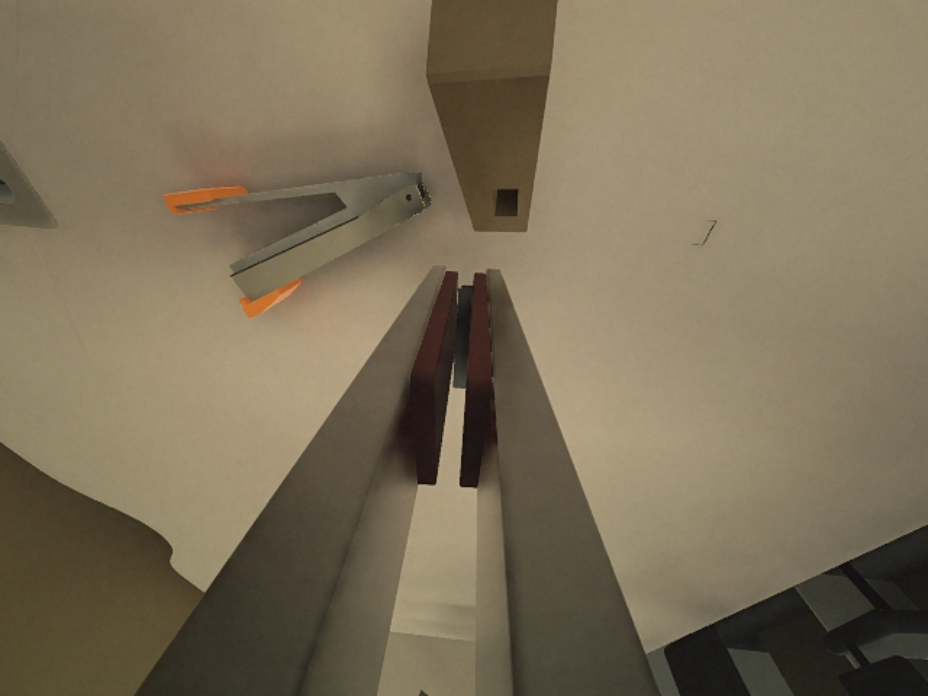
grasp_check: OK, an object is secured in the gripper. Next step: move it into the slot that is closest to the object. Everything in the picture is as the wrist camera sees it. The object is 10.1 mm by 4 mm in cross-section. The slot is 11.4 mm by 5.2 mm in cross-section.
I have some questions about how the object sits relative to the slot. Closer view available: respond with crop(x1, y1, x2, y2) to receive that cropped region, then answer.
crop(380, 160, 710, 490)
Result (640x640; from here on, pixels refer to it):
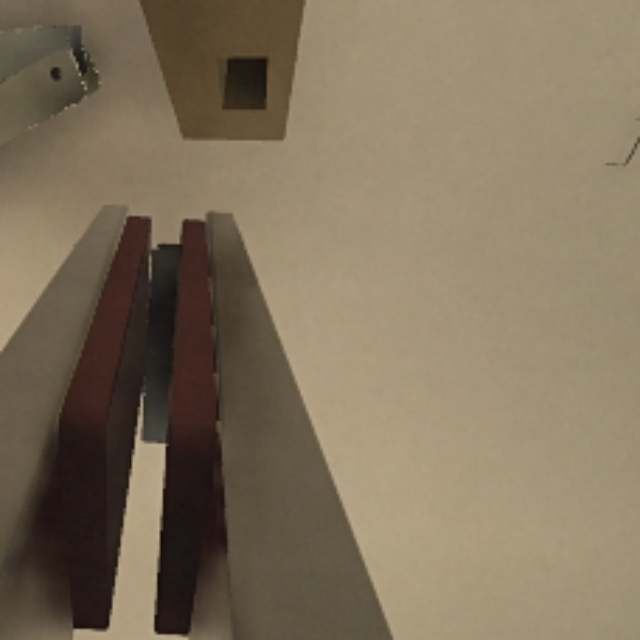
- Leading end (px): (169, 246)
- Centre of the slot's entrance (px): (243, 86)
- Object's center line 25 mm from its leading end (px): (157, 421)
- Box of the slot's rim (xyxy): [216, 57, 268, 110]
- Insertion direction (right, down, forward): [0.09, -1.00, -0.02]
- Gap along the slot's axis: 17 mm
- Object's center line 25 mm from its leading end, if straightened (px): (152, 435)
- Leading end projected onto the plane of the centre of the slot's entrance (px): (180, 118)
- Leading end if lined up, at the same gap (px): (229, 234)
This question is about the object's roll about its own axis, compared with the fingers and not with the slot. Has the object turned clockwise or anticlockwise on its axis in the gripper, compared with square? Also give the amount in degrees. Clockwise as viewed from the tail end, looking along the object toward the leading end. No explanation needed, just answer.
0 degrees
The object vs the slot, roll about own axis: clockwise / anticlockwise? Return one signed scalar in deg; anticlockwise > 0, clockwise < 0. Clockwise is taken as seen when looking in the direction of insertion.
-9
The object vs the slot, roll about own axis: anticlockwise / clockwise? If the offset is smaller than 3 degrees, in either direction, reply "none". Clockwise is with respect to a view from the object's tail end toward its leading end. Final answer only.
Clockwise
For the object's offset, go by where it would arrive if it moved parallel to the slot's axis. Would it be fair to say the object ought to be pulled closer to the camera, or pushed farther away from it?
pulled
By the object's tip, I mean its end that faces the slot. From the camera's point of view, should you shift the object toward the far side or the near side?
The near side
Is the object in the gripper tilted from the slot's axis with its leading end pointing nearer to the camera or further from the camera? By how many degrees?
Nearer, 16 degrees
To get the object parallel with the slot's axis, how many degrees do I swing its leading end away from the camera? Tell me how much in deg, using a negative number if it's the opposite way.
+16
